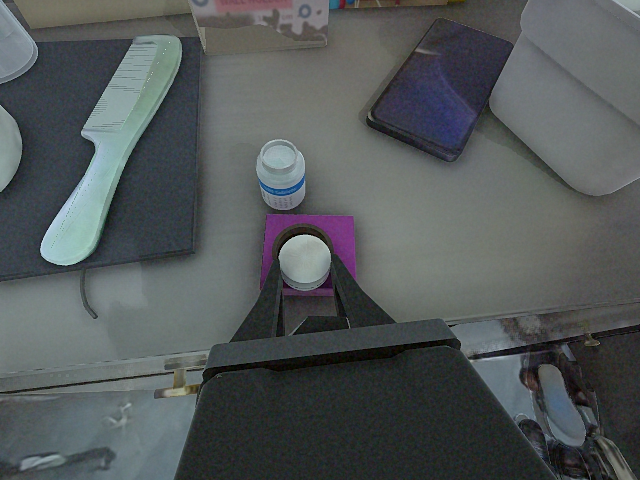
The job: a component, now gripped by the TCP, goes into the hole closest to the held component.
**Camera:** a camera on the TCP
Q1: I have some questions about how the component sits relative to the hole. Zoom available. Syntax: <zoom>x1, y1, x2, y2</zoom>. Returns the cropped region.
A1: <zoom>250, 180, 410, 340</zoom>
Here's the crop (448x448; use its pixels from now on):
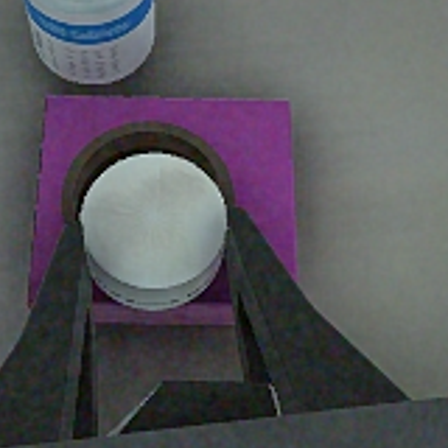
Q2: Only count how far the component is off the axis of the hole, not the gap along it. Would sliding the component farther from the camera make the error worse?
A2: No
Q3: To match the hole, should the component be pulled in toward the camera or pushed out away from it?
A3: Pushed out
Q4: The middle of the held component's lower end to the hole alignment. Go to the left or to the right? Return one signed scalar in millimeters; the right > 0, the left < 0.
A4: -0.7
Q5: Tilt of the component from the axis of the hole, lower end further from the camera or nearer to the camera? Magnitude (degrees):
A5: 0°
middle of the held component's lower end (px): (153, 240)
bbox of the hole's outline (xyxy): [72, 131, 222, 268]
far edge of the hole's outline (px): (145, 131)
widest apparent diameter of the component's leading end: 142 px
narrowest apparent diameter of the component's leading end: 133 px
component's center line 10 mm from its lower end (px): (154, 222)
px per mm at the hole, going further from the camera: 4.5
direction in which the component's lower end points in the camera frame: [-0.06, 0.42, 0.91]
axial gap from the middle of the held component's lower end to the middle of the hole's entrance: 5.2 mm
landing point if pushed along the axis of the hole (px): (153, 249)
